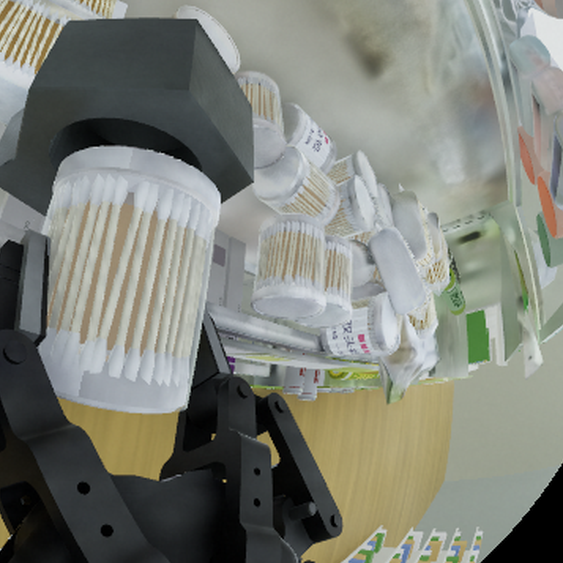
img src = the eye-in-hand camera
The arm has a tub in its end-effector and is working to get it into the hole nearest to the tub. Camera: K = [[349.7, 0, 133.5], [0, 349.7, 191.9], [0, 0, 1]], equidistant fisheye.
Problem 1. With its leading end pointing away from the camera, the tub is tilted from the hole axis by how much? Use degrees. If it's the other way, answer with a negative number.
-5
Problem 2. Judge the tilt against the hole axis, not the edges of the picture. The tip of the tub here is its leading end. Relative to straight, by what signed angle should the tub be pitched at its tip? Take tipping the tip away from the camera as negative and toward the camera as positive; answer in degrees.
-5°
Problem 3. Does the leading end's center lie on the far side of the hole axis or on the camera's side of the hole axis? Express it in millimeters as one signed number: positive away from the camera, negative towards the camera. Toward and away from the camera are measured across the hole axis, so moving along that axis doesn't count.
-3
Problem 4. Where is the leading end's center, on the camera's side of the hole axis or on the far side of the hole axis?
Camera's side
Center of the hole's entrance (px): x=124, y=171
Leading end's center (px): x=138, y=191
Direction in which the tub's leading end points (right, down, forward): [0.19, -0.88, 0.42]
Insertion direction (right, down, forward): [0.18, -0.85, 0.49]
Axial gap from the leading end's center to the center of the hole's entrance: 9 mm
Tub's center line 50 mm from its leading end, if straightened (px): x=109, y=328
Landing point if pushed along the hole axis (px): x=142, y=171
